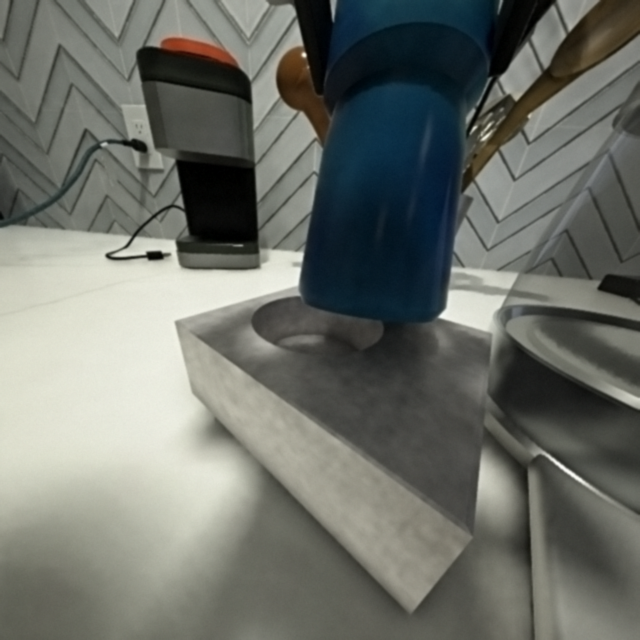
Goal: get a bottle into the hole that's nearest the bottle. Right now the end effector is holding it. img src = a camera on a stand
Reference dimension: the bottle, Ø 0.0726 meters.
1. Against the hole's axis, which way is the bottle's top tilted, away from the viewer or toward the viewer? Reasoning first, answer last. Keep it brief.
If it were straight, the bottle would be seen about 69° from end-on
It's seen about 82° from end-on
Its top leans 82 - 69 = 13° away from the viewer, so its lower end points toward the viewer
So: away
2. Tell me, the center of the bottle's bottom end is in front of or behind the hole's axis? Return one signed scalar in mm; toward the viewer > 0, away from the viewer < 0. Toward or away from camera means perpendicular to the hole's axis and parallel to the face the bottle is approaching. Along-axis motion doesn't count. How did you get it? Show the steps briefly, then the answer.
Lower end at [365, 306], hole at [318, 317]
Gap along the axis ≈ 11.2 mm
Pushed straight in, it lands at [362, 325]
Its miss has a component of 2.8 px toward the viewer
Scale that way ≈ 0.78 px/mm
Offset = 2.8 / 0.78 = 3.6 mm
So: +3.6
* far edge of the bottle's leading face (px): [361, 299]
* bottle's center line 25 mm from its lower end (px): [373, 257]
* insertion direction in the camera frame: [-0.07, 0.90, 0.44]
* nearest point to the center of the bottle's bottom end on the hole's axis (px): [319, 299]
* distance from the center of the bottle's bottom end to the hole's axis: 25.3 mm
